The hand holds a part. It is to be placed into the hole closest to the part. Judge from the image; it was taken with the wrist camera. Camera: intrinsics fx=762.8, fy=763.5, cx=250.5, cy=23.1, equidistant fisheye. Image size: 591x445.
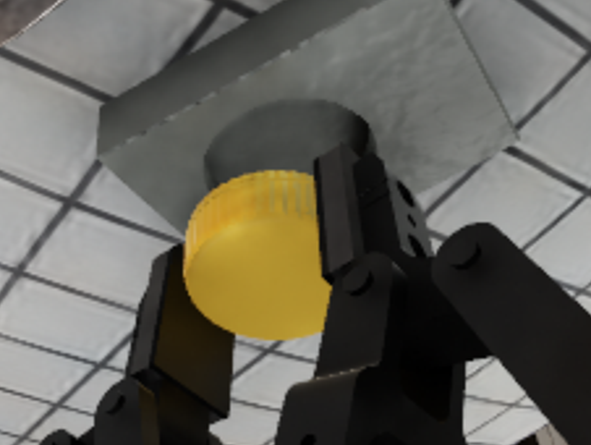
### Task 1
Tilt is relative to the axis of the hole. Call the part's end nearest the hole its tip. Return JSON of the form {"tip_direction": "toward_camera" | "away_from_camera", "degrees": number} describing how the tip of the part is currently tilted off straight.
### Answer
{"tip_direction": "away_from_camera", "degrees": 9}

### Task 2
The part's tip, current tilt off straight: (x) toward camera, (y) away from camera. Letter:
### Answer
y

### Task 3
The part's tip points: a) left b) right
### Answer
b

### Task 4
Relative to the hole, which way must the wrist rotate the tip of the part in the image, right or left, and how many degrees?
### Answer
Left, 6 degrees

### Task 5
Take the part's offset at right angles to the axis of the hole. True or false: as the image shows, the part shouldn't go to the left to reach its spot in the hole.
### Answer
True

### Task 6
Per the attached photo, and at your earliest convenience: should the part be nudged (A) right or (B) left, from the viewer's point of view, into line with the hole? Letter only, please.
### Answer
A

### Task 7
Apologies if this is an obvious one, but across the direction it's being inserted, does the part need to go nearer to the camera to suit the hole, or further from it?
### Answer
nearer

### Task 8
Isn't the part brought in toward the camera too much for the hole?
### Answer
No
